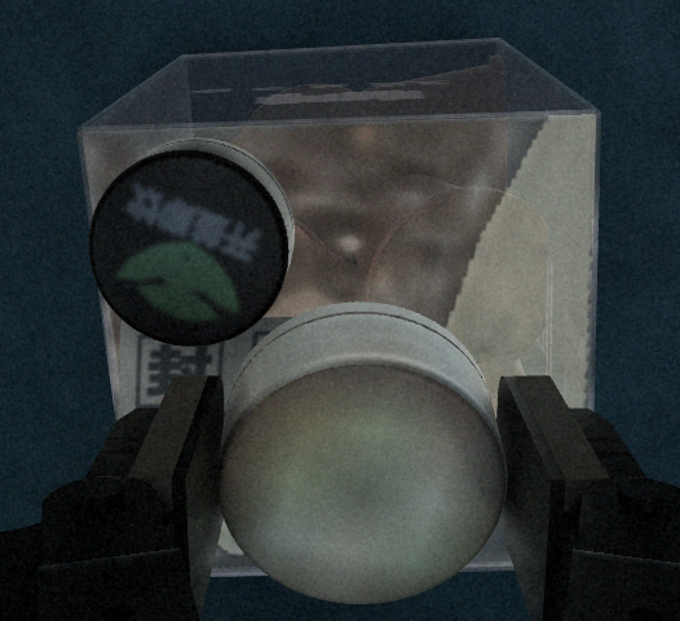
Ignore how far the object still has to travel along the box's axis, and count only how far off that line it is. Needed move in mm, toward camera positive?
3.5 mm

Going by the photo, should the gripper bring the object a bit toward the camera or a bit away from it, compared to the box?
A bit toward the camera, 3.5 mm.

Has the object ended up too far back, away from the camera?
Yes

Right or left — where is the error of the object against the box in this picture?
Right

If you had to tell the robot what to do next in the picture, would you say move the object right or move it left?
I'd say move it left.

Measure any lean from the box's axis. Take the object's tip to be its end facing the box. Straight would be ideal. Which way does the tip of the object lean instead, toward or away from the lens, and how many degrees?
Toward the lens, 5°
